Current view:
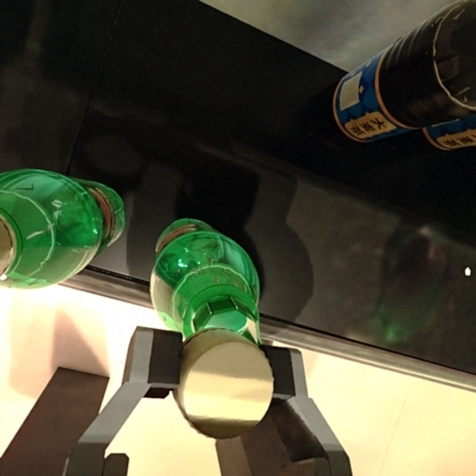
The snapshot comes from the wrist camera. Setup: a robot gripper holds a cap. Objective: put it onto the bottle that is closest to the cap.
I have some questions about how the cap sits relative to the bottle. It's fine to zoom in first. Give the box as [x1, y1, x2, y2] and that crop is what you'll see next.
[130, 280, 300, 450]
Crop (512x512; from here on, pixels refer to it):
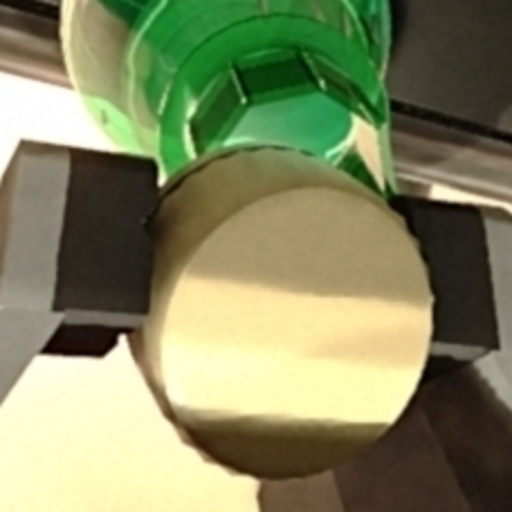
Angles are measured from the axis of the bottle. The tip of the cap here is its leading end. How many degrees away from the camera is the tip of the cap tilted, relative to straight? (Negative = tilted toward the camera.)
6.2°
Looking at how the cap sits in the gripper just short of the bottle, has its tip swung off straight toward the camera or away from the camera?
Its tip has swung 6.2° away from the camera.
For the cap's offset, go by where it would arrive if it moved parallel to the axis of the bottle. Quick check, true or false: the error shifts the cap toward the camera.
False
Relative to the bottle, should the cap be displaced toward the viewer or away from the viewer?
Toward the viewer
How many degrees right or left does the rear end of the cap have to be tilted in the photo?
11.1° left.
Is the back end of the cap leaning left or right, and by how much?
Right, 11.1°
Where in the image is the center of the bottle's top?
[297, 180]
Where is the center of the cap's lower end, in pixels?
[250, 274]
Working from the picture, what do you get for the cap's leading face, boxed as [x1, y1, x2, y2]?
[117, 140, 372, 411]
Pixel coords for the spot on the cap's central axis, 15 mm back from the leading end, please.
[291, 319]
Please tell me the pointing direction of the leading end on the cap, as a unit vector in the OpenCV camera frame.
[-0.34, 0.05, 0.94]
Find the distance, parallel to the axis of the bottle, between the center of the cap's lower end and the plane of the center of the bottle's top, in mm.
7.4 mm
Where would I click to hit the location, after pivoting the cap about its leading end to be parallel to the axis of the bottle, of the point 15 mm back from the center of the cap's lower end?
[269, 345]
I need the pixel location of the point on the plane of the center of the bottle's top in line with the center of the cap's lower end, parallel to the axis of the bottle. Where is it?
[242, 245]
